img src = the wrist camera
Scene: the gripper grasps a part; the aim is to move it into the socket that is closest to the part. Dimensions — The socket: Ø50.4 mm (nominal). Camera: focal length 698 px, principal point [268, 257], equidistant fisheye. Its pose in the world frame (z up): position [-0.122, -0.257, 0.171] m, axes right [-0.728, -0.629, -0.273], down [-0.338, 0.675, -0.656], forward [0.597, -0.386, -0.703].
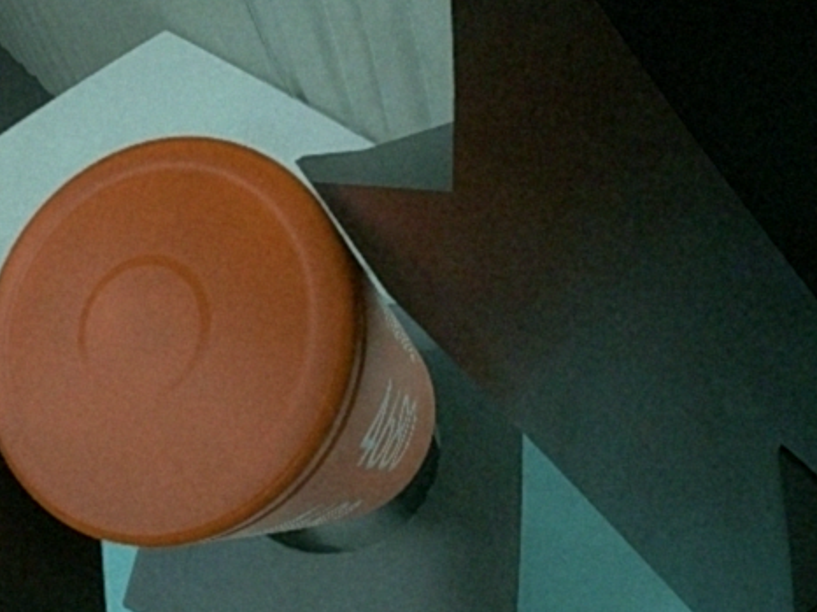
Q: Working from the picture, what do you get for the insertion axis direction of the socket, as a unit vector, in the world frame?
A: [0.00, 0.00, -1.00]
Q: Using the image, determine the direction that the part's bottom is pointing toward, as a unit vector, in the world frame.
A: [0.19, -0.33, -0.92]
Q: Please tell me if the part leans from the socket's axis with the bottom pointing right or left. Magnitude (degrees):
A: 11 degrees right
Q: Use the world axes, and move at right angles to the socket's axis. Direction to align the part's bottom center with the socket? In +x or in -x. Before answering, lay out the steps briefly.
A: Move right ≈ -2.0 mm, along [-0.52, -0.86, 0.00]
Move away from the camera ≈ 3.0 mm, along [0.86, -0.52, 0.00]
x: -2.0 × -0.52 + 3.0 × 0.86 = 3.6 mm
Final answer: +x
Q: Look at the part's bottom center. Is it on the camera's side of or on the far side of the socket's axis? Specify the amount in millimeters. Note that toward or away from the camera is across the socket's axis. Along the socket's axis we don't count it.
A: 3.0 mm to the camera's side
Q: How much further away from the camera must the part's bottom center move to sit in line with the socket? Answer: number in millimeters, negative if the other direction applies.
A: 3.0
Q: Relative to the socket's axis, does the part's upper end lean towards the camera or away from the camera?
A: Towards
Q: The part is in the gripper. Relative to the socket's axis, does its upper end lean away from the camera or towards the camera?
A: Towards
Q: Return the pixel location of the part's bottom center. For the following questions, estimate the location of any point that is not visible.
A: [325, 412]
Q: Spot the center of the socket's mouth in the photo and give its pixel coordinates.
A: [334, 453]
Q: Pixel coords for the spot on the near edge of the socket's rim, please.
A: [374, 543]
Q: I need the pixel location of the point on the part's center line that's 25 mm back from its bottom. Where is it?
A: [291, 397]
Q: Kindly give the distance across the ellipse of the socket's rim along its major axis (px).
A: 211
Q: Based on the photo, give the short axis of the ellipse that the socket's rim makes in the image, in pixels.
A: 183
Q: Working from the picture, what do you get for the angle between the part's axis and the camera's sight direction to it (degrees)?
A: 16
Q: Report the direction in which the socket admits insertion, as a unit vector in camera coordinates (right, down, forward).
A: [0.27, 0.66, 0.70]
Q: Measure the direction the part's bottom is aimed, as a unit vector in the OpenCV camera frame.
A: [0.32, 0.32, 0.89]
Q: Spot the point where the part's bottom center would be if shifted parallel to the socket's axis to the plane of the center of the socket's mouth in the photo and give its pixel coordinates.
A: [346, 460]
